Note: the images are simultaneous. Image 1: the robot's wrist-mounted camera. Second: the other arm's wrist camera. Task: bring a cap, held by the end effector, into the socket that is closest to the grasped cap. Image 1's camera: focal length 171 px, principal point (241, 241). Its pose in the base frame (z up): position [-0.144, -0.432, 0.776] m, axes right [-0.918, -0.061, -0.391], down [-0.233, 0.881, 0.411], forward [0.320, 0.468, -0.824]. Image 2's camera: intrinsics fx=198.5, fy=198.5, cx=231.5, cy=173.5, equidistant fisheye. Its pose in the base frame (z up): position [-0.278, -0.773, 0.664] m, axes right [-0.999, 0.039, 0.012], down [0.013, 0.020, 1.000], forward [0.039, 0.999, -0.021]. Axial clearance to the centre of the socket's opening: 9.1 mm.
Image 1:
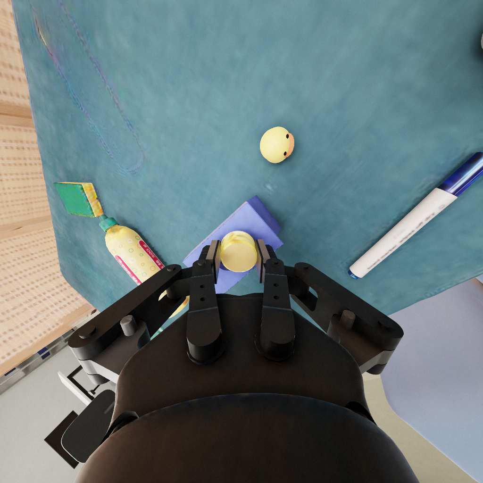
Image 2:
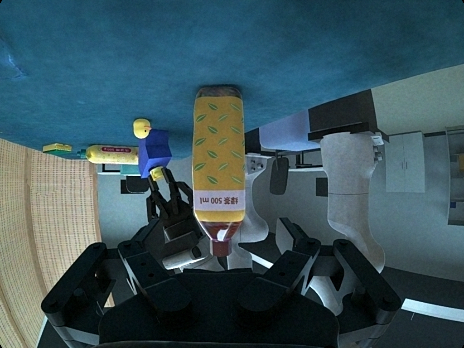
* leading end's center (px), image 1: (237, 246)
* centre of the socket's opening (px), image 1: (229, 255)
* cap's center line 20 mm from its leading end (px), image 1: (238, 256)
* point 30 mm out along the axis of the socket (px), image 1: (227, 266)
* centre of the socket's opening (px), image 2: (155, 169)
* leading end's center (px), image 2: (156, 169)
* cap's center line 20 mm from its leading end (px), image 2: (159, 177)
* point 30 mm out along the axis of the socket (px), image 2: (158, 180)
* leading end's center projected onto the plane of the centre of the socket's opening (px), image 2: (155, 166)
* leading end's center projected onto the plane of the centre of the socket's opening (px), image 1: (237, 244)
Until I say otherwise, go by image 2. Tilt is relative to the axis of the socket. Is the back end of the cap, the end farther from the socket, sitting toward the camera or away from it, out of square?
Away from it
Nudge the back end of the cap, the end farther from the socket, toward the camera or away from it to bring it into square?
Toward the camera
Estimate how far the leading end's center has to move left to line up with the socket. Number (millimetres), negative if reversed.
+2.9
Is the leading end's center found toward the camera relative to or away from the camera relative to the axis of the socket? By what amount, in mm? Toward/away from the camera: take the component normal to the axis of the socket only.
toward, 14.8 mm
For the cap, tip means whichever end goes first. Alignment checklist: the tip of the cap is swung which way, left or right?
left
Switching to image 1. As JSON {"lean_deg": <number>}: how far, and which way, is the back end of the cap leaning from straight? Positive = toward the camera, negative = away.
{"lean_deg": -9.2}
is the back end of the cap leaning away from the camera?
yes
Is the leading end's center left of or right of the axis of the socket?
right
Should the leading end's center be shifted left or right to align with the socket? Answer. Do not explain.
left
